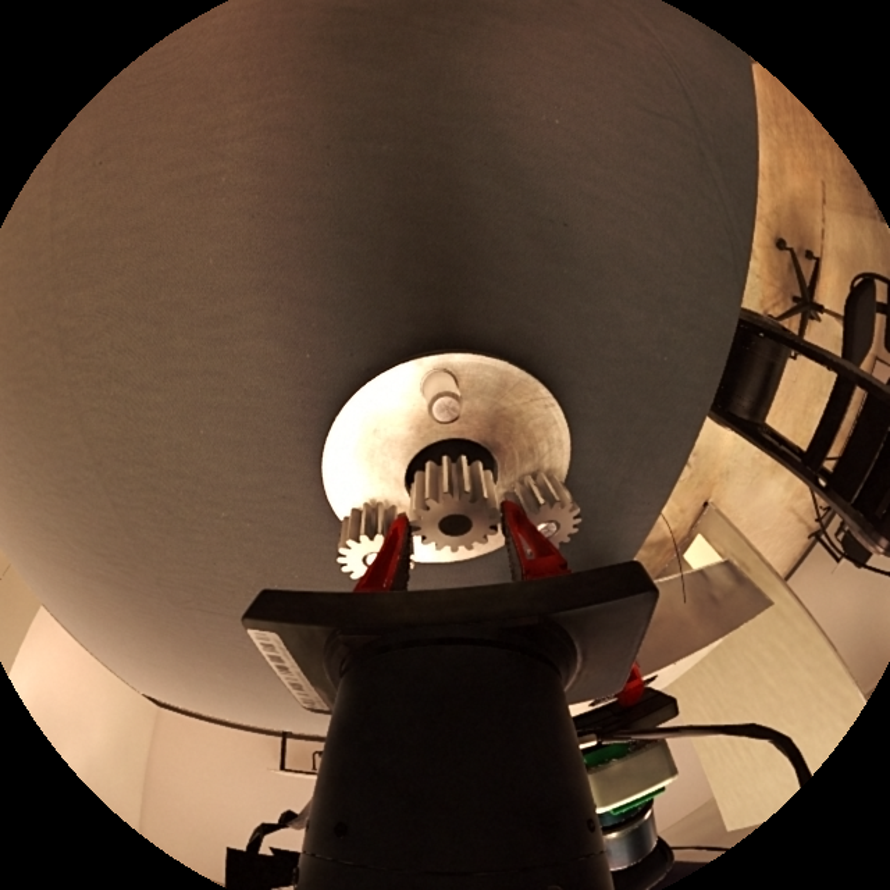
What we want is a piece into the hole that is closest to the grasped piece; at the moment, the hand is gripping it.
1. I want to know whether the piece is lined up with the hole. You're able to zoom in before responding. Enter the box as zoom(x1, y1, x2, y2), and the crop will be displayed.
zoom(360, 370, 540, 550)
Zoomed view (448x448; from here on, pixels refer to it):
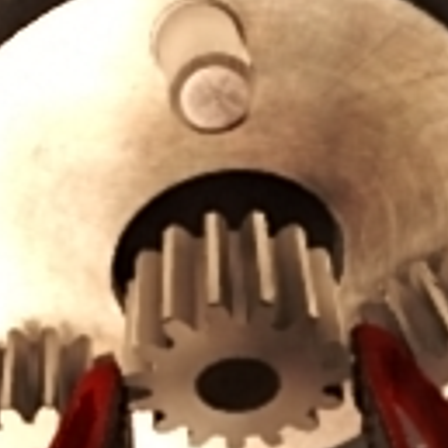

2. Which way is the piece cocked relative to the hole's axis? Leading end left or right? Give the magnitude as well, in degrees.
right, 7 degrees

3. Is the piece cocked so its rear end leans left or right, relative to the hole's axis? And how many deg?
left, 7 degrees

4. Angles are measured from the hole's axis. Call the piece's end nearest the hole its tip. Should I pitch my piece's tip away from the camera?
Yes.

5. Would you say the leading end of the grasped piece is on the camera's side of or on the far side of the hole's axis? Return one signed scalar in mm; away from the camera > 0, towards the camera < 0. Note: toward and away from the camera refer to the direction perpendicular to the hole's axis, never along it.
-2.4

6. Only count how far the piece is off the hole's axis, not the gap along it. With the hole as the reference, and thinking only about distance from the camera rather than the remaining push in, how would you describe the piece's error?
Closer to the camera than the target
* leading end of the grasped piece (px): [232, 292]
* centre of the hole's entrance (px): [229, 271]
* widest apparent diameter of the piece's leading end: 208 px
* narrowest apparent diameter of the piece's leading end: 151 px
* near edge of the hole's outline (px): [205, 173]
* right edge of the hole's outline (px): [344, 243]
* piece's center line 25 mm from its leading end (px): [237, 383]
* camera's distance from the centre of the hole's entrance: 18.3 cm
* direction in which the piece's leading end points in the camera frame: [-0.02, -0.58, 0.82]
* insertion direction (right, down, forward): [-0.13, -0.51, 0.85]
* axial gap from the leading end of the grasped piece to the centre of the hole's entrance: 9.9 mm
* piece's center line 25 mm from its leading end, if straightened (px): [252, 375]
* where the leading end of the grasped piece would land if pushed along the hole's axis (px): [225, 263]
